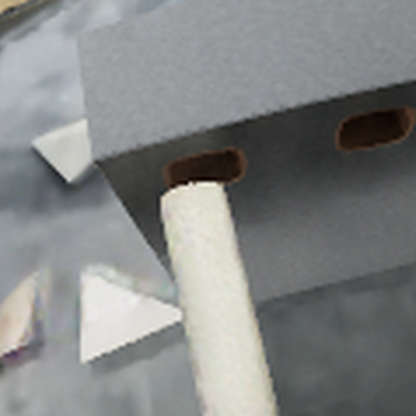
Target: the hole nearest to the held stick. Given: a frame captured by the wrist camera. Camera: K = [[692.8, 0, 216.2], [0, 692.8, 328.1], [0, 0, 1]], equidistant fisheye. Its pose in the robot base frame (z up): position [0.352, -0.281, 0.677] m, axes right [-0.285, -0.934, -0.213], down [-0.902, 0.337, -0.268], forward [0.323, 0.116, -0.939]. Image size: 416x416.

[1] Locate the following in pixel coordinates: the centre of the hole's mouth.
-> (205, 171)
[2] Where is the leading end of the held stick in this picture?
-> (191, 193)
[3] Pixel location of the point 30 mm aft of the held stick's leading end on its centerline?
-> (227, 357)
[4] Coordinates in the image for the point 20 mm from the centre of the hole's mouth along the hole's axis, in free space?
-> (228, 270)
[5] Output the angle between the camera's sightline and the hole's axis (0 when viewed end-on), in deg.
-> 59°
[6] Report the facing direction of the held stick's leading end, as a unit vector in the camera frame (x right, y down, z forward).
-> [-0.20, -0.92, 0.33]
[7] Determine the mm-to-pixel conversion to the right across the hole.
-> 5.5
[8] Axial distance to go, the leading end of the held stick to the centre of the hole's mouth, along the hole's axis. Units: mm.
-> 6.3 mm
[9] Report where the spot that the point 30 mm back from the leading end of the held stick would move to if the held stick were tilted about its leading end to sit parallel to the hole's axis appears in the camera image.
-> (227, 358)
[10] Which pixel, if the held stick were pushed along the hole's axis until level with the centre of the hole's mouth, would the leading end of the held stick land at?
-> (185, 163)
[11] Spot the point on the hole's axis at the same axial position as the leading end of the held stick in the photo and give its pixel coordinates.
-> (212, 201)
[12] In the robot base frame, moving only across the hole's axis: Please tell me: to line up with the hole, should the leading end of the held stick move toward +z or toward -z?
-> -z
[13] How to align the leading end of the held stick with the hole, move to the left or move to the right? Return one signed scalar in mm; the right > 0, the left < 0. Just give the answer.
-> +3.2
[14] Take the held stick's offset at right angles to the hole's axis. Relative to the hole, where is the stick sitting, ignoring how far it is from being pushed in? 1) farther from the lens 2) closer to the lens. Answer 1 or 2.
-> 2
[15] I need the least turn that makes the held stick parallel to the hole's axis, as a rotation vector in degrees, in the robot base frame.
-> [0, -1, 0]
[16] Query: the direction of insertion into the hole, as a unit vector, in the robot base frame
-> [1.00, -0.09, 0.00]
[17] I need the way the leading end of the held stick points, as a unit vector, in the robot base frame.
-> [1.00, -0.09, -0.02]
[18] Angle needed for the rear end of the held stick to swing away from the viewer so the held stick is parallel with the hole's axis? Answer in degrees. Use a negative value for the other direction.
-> +1
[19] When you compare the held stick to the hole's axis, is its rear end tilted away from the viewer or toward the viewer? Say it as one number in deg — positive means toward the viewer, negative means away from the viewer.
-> +1
